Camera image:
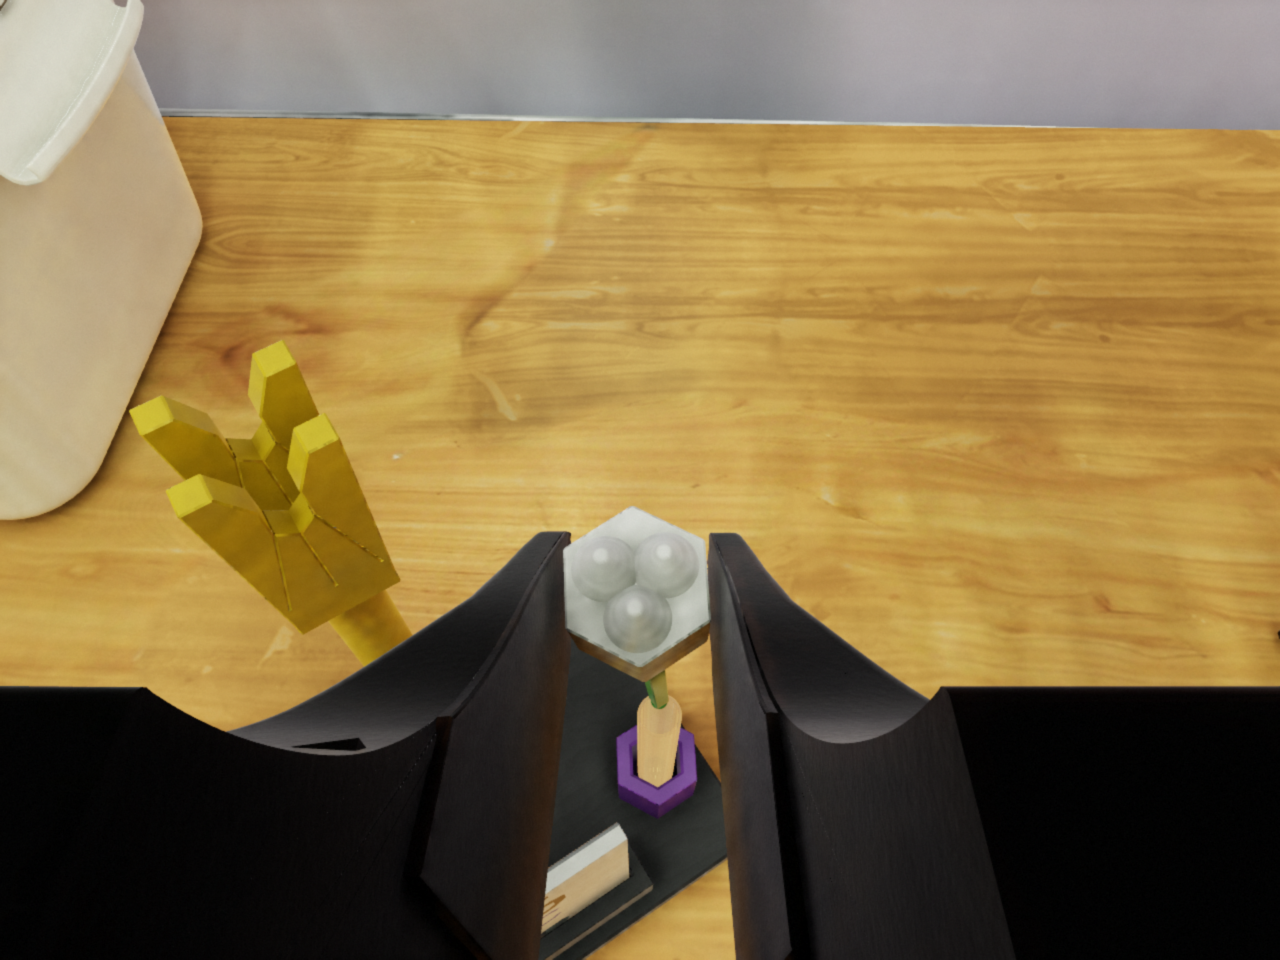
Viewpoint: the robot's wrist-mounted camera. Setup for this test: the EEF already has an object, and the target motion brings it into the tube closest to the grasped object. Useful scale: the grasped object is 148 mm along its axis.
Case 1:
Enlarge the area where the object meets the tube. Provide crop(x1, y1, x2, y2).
crop(600, 630, 740, 770)
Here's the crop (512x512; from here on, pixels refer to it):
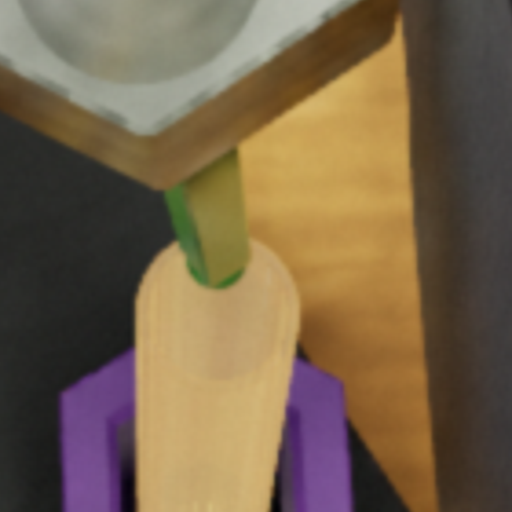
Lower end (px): (217,261)
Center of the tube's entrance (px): (218,310)
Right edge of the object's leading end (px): (246,263)
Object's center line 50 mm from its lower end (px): (199,170)
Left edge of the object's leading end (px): (188,258)
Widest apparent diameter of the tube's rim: 139 px
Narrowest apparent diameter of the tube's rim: 135 px
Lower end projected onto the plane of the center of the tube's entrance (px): (214,304)

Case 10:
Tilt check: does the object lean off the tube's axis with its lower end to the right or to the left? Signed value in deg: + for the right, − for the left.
2

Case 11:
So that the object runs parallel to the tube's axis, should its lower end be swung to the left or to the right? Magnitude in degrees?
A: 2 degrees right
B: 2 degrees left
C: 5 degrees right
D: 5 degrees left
B

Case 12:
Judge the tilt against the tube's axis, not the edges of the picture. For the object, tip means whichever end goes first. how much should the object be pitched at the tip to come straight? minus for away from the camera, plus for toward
+10°

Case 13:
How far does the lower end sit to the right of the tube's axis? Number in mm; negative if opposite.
0
